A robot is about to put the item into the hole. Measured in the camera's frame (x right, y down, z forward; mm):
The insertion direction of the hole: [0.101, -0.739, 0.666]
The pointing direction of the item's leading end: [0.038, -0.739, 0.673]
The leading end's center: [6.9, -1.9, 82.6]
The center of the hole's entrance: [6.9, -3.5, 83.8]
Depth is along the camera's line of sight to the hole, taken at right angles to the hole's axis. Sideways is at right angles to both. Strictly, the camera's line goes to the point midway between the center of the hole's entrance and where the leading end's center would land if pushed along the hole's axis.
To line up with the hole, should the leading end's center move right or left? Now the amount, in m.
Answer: 0.0002 m left
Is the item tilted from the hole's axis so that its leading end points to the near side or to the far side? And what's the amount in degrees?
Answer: 0 degrees
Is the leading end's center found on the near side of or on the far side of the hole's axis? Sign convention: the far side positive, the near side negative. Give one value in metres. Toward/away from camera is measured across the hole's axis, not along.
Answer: 0.0003
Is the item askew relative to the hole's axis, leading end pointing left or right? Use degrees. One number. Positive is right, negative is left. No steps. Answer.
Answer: -4
